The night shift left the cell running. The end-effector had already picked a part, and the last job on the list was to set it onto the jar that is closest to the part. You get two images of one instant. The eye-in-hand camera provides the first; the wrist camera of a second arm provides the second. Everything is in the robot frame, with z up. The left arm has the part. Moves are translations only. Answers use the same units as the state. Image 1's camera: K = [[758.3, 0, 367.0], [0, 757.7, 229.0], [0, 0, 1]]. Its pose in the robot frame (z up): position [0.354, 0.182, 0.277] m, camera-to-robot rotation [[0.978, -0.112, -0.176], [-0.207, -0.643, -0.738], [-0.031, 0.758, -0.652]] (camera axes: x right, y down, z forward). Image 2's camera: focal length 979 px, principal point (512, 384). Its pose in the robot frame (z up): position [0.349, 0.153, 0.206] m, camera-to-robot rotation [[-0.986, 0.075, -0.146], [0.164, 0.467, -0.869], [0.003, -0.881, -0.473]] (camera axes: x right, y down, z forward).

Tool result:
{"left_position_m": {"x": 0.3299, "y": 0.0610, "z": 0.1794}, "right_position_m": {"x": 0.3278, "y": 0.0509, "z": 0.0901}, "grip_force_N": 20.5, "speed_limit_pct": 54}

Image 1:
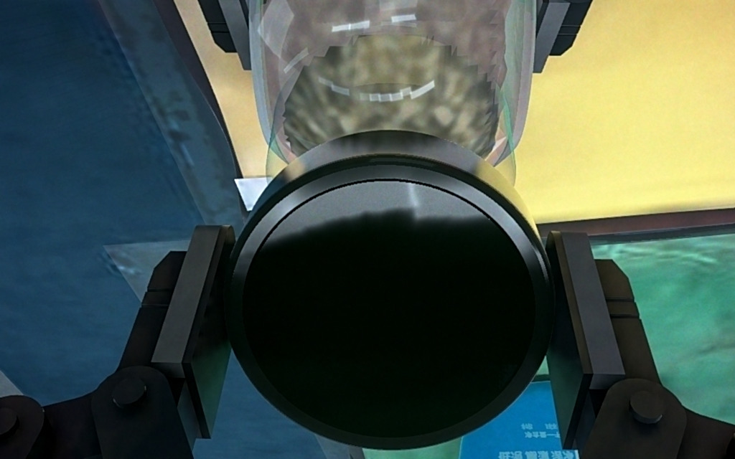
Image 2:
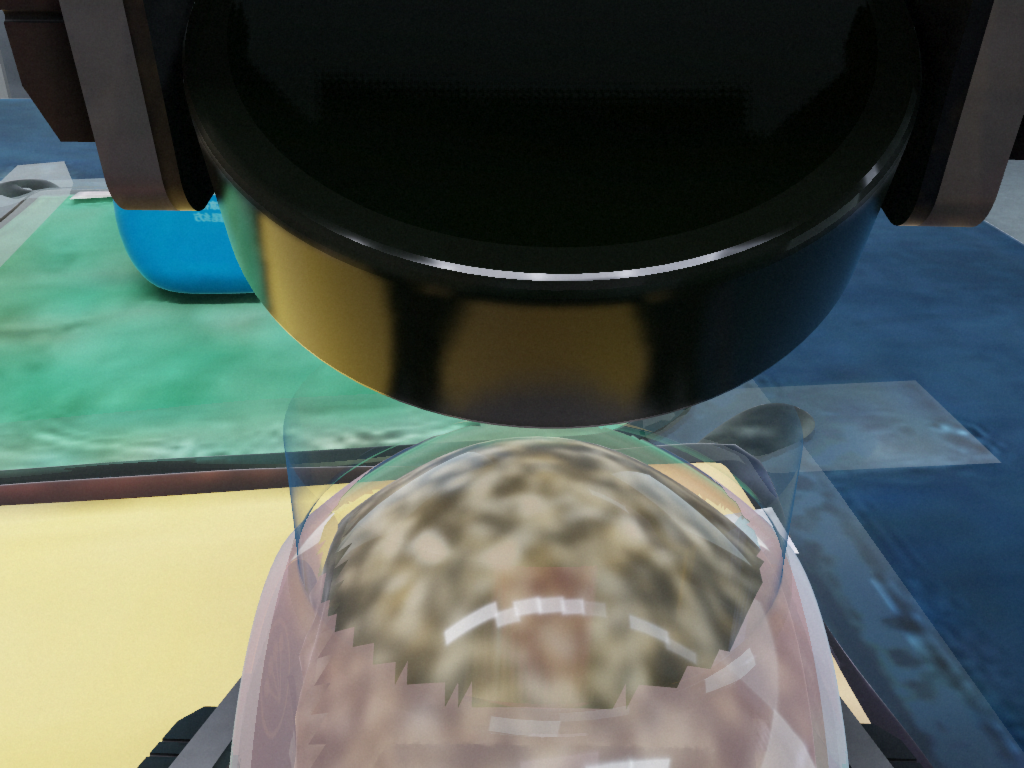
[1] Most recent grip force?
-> 20.5 N
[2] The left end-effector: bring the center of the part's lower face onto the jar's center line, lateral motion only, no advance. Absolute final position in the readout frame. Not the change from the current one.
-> {"x": 0.3296, "y": 0.0607, "z": 0.1794}
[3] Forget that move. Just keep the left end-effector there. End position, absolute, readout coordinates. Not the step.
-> {"x": 0.3299, "y": 0.0610, "z": 0.1794}
